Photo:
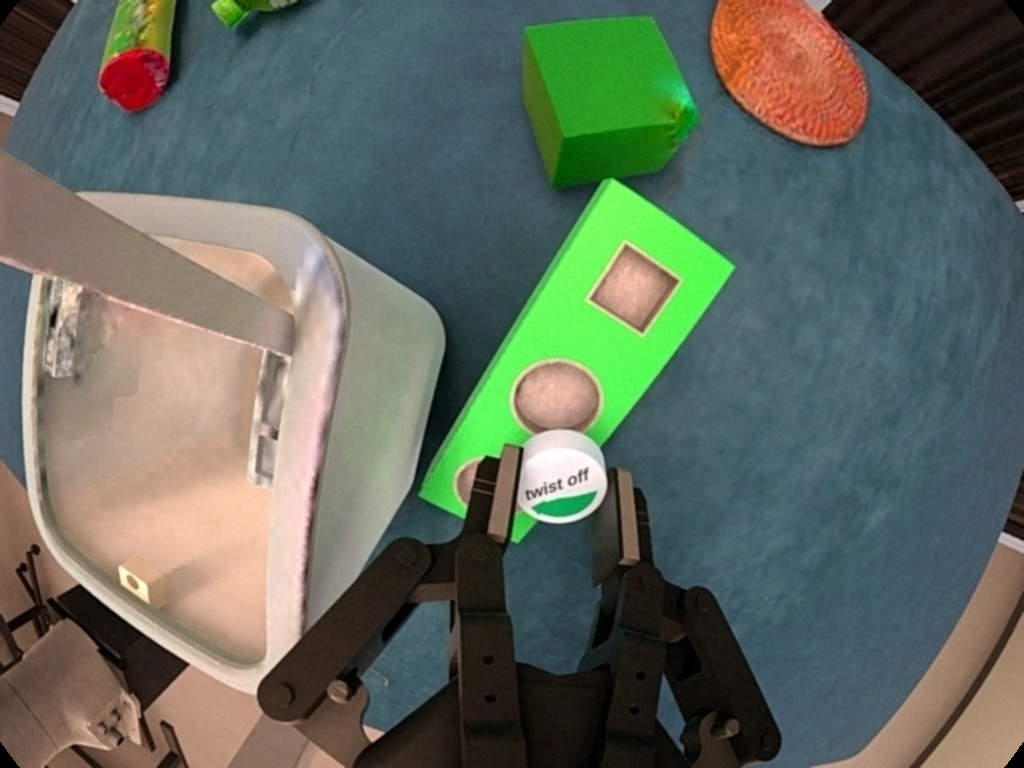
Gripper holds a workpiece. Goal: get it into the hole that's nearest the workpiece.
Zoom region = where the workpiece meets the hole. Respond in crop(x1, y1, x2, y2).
crop(400, 290, 650, 540)
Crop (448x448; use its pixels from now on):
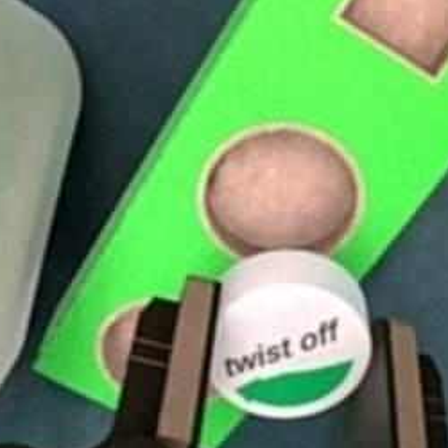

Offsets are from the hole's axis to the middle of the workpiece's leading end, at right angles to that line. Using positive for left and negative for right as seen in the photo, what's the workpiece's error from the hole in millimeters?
-0.8 mm

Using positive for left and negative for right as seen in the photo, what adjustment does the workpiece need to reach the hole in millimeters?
+0.8 mm

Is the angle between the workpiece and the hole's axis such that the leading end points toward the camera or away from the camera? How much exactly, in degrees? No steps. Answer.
away, 2.0°

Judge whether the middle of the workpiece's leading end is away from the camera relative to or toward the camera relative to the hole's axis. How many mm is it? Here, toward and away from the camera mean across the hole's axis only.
away, 13.1 mm

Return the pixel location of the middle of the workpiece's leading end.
(285, 320)

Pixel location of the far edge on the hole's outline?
(281, 265)

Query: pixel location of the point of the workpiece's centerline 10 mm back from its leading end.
(287, 349)

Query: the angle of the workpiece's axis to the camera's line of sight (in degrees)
34.9°

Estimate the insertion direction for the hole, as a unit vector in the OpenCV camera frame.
[0.09, -0.43, 0.90]

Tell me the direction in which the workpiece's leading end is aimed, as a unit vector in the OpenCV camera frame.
[0.05, -0.40, 0.92]

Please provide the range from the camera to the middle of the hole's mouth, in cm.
17.3 cm

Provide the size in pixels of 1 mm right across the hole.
4.5

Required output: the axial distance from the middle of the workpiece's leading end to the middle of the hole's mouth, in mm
26.8 mm

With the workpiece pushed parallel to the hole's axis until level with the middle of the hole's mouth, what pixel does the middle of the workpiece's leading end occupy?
(284, 250)

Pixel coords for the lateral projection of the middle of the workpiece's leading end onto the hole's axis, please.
(280, 265)
